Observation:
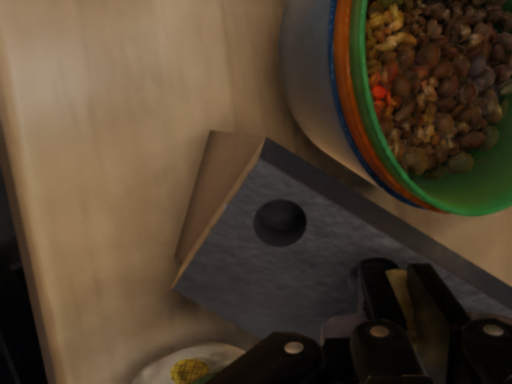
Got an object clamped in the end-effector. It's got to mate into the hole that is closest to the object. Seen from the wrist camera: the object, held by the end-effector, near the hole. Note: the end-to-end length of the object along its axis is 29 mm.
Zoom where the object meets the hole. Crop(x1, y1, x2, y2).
crop(290, 190, 470, 370)
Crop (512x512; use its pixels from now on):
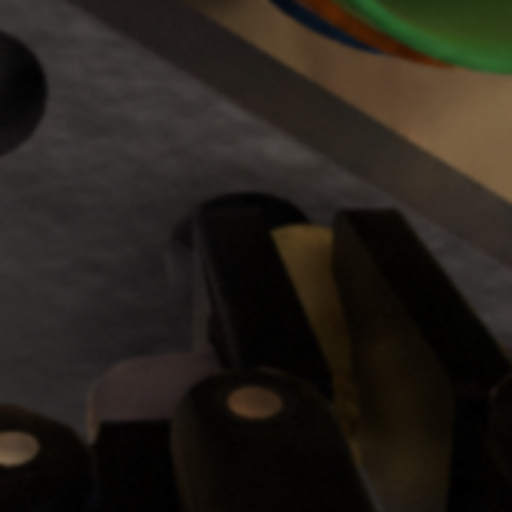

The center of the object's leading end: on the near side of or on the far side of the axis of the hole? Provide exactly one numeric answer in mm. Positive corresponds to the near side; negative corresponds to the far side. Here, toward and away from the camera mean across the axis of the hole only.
+0.3

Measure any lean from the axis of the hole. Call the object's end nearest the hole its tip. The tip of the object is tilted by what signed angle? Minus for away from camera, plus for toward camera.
+9°

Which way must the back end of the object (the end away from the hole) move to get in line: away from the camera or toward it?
Toward it

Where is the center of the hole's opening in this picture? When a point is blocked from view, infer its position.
(241, 256)

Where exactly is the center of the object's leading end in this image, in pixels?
(293, 264)

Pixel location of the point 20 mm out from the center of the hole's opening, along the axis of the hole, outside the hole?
(250, 374)

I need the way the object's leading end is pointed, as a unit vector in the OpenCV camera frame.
[0.13, -0.58, 0.80]

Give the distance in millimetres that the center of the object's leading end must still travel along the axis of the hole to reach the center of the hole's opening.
2.5 mm

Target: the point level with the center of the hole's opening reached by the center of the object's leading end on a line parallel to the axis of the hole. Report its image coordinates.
(292, 250)

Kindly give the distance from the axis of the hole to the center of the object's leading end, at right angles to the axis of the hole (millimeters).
5.5 mm
